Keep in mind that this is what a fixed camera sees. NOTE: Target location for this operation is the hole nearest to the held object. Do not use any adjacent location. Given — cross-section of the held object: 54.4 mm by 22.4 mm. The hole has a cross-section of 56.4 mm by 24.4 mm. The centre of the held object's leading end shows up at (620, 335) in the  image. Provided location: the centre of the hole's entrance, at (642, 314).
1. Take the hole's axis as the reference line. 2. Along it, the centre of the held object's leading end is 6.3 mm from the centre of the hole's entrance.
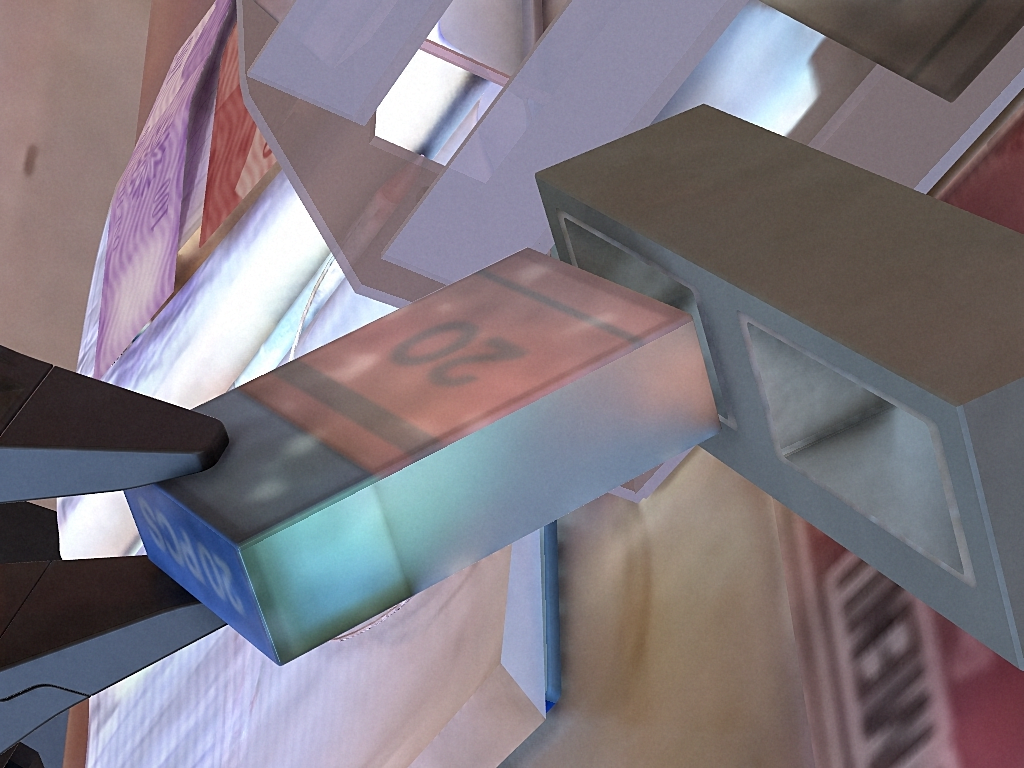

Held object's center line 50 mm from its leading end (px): (374, 460)
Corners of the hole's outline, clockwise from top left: (562, 216), (692, 290), (729, 421), (598, 334)
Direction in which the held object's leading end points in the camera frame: [0.83, -0.42, 0.36]
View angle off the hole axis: 73 deg
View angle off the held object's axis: 66 deg
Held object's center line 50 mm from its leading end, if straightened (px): (358, 448)
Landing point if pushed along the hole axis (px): (652, 321)
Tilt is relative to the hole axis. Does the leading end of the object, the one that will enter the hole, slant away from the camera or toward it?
away
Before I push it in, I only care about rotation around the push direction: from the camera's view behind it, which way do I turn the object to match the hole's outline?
Counterclockwise
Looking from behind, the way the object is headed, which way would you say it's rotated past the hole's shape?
Clockwise.
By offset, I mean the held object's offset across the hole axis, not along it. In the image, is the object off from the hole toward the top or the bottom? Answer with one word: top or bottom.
bottom
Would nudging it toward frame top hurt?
No
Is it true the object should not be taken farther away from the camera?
No
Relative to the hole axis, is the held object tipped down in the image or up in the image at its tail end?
Down
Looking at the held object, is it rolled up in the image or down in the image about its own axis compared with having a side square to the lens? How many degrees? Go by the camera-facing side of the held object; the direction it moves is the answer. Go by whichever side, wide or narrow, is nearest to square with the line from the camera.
Down, 26 deg
